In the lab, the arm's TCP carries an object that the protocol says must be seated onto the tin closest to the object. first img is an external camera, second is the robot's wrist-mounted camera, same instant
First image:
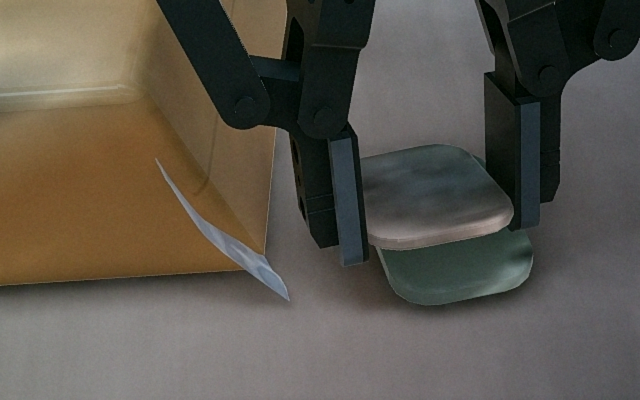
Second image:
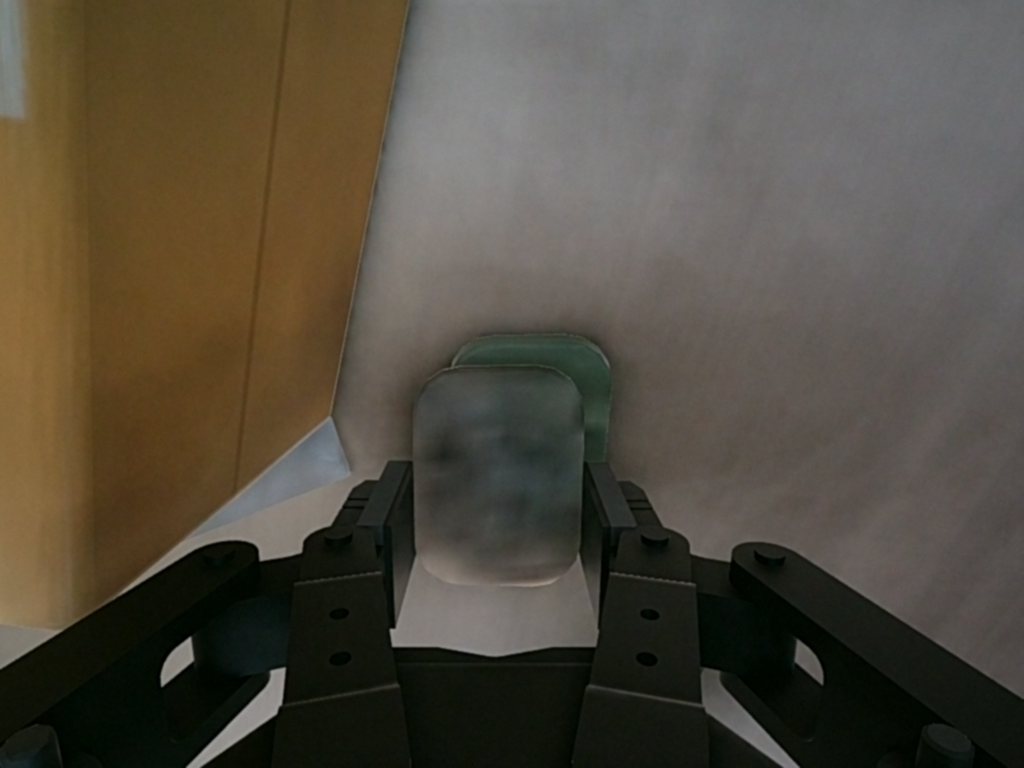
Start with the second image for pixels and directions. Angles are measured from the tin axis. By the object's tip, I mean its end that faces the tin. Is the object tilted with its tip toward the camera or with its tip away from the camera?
It's tilted 17.4° with its tip away from the camera.
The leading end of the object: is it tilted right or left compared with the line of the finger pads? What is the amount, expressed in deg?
right, 0.1°
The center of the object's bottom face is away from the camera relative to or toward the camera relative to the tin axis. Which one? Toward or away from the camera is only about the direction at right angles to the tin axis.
away
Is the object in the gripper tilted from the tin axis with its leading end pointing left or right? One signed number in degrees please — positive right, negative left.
-0.8
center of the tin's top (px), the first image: [442, 216]
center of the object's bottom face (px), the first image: [420, 200]
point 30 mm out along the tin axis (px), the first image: [444, 132]
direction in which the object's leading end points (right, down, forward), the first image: [0.11, 0.89, 0.43]
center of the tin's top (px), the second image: [527, 441]
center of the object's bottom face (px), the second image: [497, 475]
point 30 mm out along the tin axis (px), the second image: [530, 521]
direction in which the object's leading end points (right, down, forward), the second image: [-0.01, -0.19, 0.98]
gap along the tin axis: 10.5 mm
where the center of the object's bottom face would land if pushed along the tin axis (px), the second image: [498, 449]
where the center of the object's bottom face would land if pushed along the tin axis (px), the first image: [419, 228]
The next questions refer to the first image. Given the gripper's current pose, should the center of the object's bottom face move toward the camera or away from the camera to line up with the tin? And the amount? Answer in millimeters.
away, 4.8 mm
